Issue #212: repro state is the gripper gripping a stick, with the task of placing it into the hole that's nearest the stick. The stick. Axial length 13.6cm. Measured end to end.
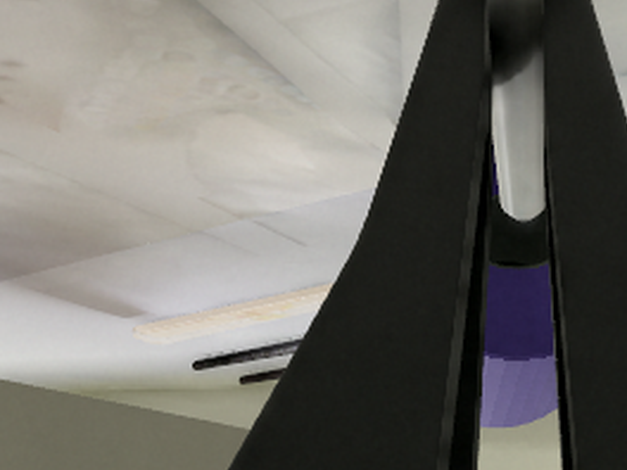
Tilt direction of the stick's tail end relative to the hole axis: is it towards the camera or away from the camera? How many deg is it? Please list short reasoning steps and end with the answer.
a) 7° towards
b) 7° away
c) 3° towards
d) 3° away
If it were straight, the stick would be seen about 19° from end-on
It's seen about 26° from end-on
Its tail end leans 26 - 19 = 7° away from the camera, so its leading end points towards the camera
So: b
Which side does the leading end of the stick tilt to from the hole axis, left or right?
right
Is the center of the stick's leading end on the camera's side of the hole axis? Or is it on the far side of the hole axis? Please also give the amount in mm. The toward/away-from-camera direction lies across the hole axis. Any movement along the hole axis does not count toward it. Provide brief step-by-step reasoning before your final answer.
Leading end at [524, 212], hole at [517, 230]
Gap along the axis ≈ 12.6 mm
Pushed straight in, it lands at [517, 243]
Its miss has a component of 13.0 px towards the camera
Scale that way ≈ 7.51 px/mm
Offset = 13.0 / 7.51 = 1.7 mm
So: 1.7 mm to the camera's side
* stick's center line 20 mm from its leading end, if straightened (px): [537, 153]
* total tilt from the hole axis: 9°
